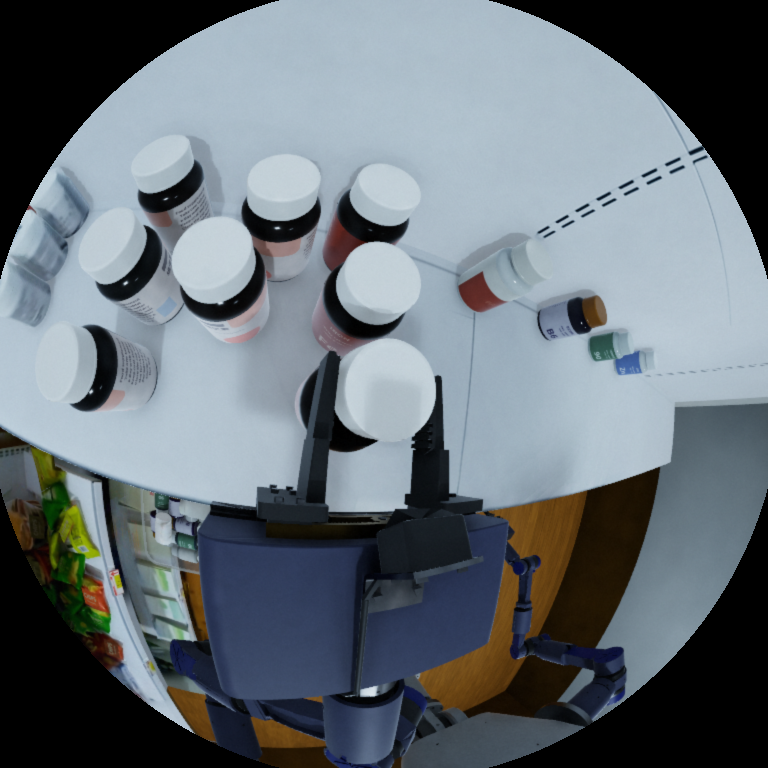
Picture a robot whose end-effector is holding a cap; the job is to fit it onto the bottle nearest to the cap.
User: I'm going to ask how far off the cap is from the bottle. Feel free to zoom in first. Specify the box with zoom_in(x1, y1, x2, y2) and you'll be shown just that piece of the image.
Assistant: zoom_in(320, 310, 490, 480)
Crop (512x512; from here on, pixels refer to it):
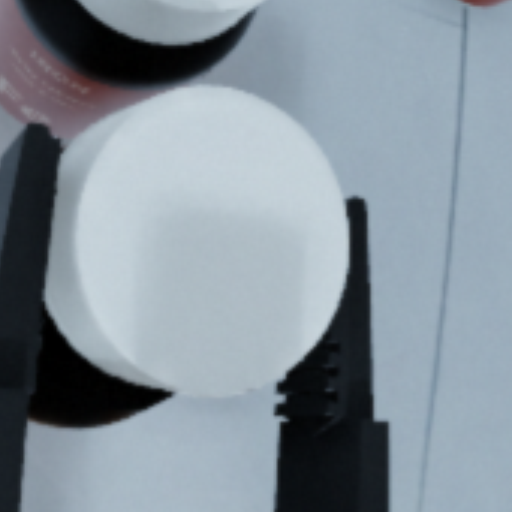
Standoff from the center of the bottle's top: 3.7 mm
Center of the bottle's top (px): x=121, y=290
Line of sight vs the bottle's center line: 16 degrees
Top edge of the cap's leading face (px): x=166, y=103
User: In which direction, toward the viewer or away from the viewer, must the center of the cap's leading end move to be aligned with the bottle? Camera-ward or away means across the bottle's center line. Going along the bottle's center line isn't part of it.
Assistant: Toward
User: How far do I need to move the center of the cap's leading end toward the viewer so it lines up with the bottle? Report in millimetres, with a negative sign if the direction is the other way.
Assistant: 7.9
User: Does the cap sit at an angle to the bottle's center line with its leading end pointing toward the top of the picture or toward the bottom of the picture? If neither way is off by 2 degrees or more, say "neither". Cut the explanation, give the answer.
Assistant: neither
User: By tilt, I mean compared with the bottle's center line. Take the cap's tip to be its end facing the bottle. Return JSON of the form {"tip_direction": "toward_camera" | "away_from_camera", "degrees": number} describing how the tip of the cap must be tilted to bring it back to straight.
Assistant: {"tip_direction": "away_from_camera", "degrees": 5}
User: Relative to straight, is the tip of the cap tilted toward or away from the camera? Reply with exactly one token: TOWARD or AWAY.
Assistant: TOWARD
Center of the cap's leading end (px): x=171, y=244
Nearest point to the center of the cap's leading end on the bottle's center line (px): x=127, y=290
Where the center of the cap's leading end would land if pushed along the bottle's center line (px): x=164, y=245
